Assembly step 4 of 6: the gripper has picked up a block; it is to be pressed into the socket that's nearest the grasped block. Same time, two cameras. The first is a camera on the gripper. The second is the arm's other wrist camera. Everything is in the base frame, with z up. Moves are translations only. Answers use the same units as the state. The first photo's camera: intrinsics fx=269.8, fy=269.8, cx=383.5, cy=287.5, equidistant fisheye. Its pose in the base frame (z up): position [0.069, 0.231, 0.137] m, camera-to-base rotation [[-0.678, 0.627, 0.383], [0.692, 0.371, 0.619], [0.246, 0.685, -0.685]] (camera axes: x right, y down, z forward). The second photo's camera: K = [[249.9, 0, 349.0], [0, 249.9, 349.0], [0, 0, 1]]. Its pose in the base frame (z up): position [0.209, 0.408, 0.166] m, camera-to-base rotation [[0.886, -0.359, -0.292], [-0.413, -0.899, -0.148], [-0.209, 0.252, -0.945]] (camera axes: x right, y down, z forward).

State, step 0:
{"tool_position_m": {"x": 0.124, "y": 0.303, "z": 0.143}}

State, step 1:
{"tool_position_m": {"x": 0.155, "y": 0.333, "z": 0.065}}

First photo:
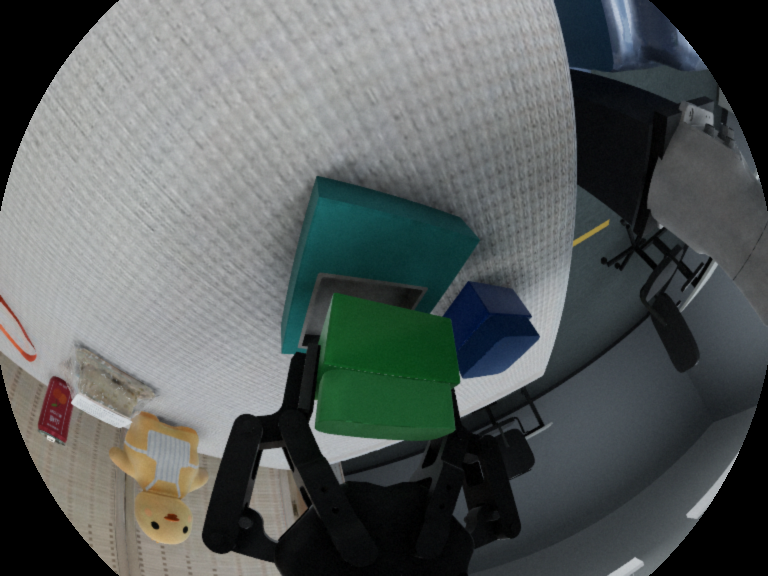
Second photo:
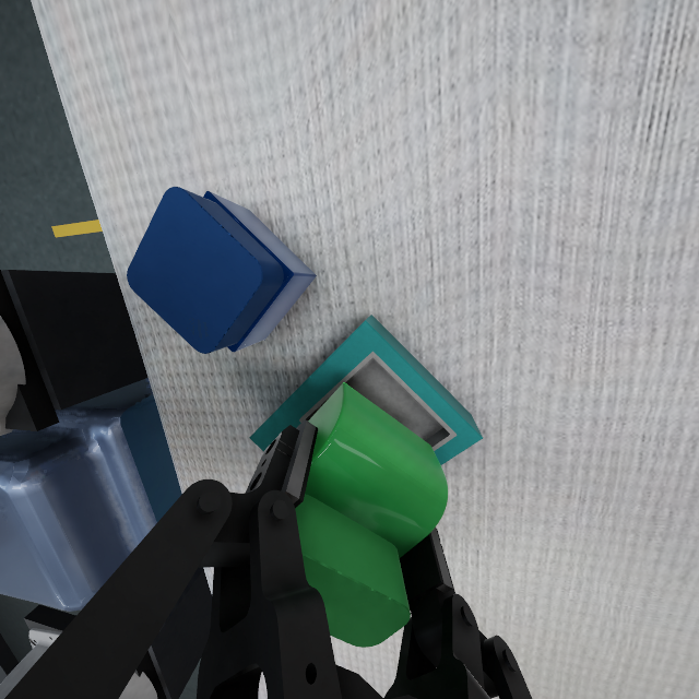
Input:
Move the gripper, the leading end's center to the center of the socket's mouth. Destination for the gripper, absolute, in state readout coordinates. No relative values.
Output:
{"x": 0.165, "y": 0.334, "z": 0.043}

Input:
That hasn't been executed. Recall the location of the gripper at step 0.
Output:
{"x": 0.124, "y": 0.303, "z": 0.143}

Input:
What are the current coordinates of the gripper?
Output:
{"x": 0.155, "y": 0.333, "z": 0.065}
